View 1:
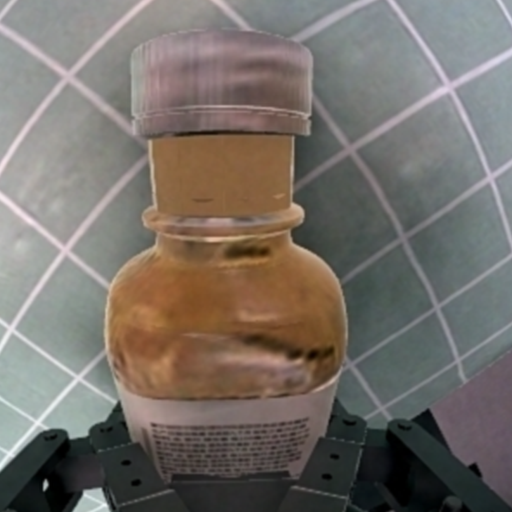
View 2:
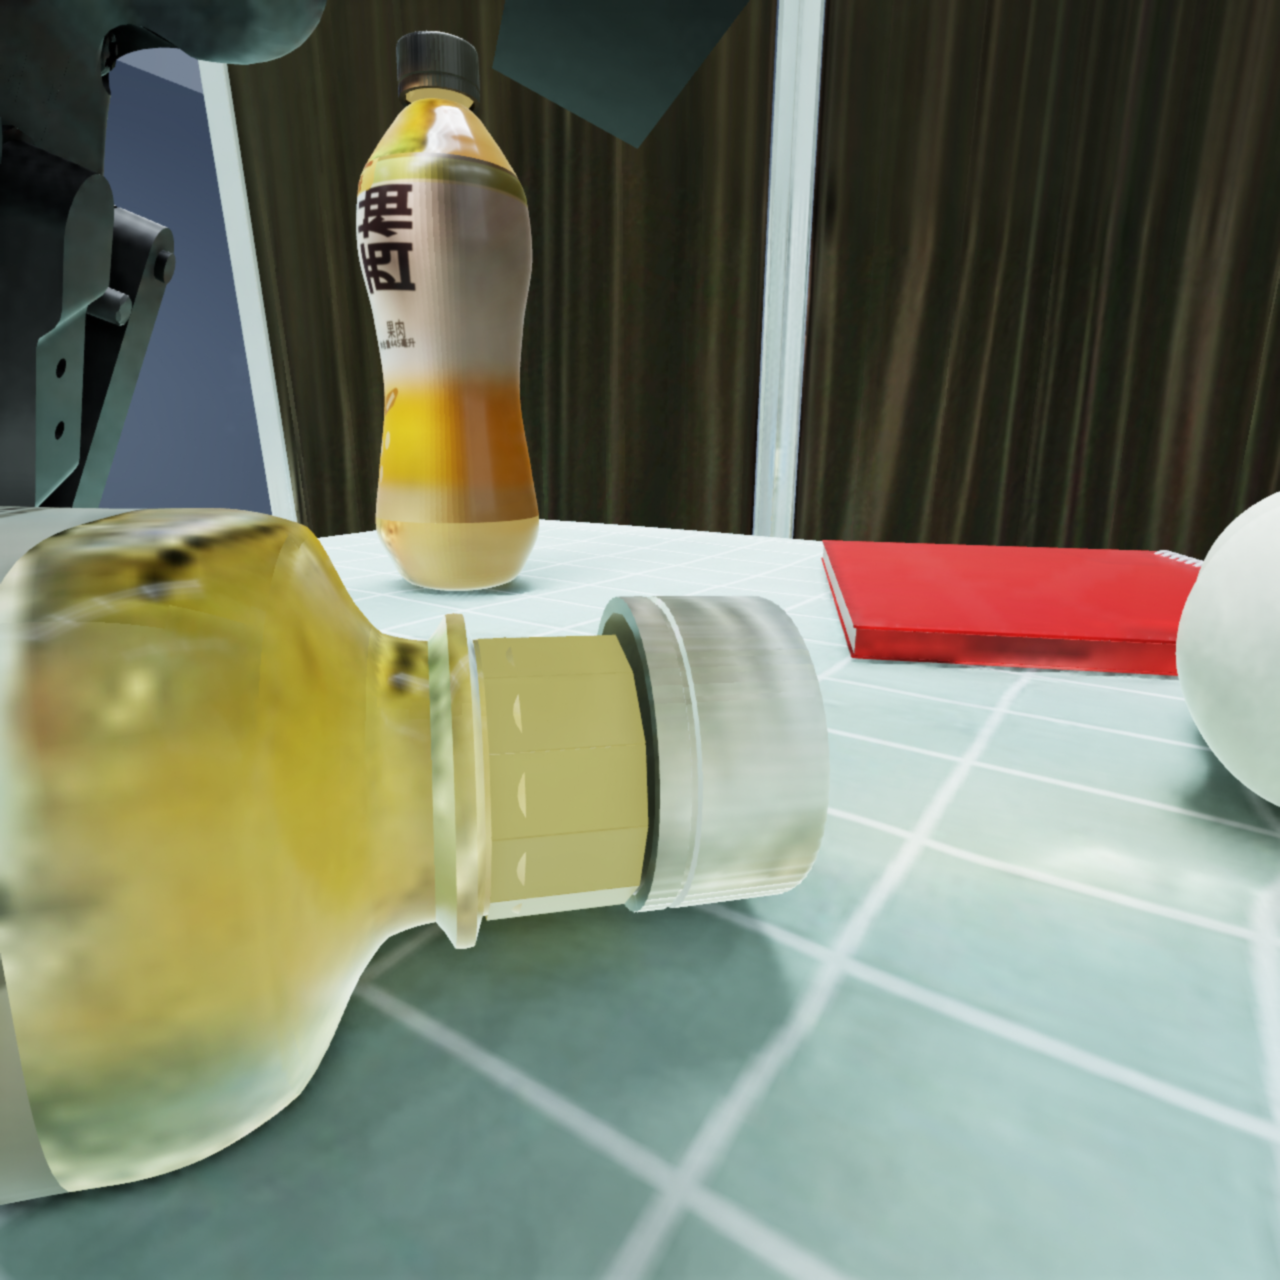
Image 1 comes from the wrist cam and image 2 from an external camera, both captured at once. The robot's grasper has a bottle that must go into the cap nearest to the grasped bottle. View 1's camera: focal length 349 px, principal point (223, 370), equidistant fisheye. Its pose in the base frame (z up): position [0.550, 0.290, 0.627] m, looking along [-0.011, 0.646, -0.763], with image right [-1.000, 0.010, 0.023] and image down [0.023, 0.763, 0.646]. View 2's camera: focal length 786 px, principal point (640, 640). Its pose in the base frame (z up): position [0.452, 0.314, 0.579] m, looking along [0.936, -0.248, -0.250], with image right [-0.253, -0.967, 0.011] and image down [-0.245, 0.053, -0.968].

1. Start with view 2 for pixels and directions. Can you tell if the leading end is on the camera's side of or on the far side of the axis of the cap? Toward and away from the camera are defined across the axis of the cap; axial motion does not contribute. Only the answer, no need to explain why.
far side

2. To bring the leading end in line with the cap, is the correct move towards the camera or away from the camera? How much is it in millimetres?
towards, 0.8 mm

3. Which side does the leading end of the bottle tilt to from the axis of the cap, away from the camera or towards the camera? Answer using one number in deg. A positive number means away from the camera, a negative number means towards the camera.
+1.4
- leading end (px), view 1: (221, 134)
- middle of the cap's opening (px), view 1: (221, 130)
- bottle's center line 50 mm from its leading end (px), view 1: (225, 309)
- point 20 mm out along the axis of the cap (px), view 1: (221, 207)
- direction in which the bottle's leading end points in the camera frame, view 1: [-0.02, -0.78, -0.62]
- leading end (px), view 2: (612, 764)
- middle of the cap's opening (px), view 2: (619, 750)
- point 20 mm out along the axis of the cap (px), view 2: (466, 760)
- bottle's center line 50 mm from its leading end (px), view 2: (199, 793)
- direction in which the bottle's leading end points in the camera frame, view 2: [0.96, -0.03, 0.26]
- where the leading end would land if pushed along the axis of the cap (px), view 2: (618, 763)
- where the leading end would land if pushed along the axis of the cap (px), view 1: (221, 130)

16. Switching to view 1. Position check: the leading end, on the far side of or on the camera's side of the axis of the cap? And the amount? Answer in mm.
far side, 1.9 mm

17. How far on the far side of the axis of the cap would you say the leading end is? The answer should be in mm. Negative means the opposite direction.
+1.9
